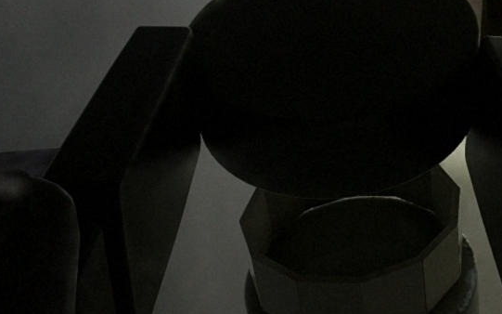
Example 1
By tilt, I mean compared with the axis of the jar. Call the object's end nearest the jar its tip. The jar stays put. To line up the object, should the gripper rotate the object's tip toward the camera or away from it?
Rotate the tip 11.0° toward the camera.
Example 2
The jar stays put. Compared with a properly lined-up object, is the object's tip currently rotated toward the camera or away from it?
The tip is rotated 11.0° away from the camera.
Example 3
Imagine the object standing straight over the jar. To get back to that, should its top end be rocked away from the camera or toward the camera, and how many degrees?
Away from the camera, 11.0 degrees.
